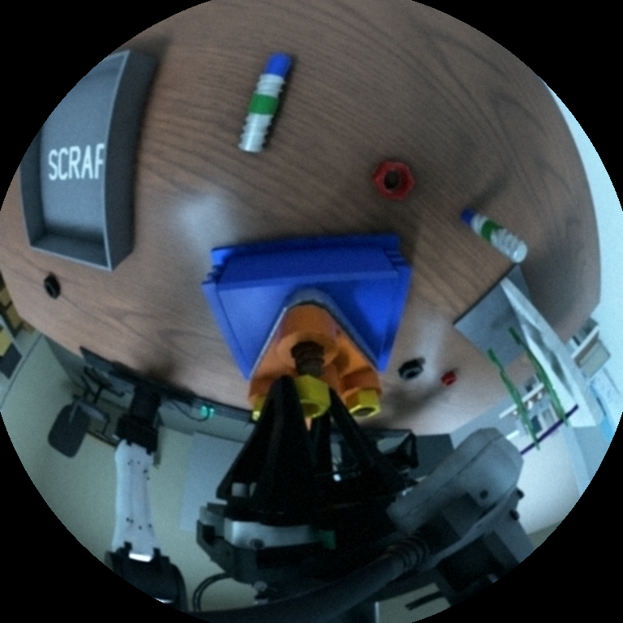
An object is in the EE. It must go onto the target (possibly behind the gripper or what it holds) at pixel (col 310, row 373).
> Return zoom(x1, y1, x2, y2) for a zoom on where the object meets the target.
zoom(260, 340, 360, 440)
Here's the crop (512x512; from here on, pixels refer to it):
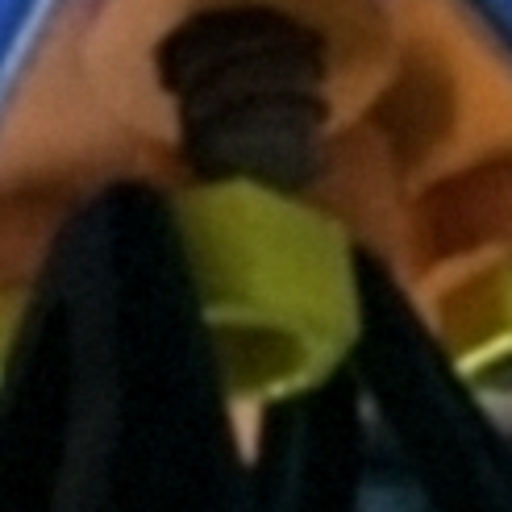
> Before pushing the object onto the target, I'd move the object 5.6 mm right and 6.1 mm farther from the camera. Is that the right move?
No. That move goes the wrong way. Tilt the object's rear end 3 deg left, pivoting on its leading end. Shift the object 5.6 mm right and 6.1 mm closer to the camera. Then push it straight on.
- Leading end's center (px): (211, 248)
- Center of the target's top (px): (255, 171)
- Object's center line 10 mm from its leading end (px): (216, 318)
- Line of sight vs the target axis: 57 deg
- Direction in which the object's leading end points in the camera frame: [-0.08, -0.66, 0.74]
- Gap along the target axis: 7.6 mm
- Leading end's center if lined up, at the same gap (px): (257, 222)
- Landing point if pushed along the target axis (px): (211, 197)
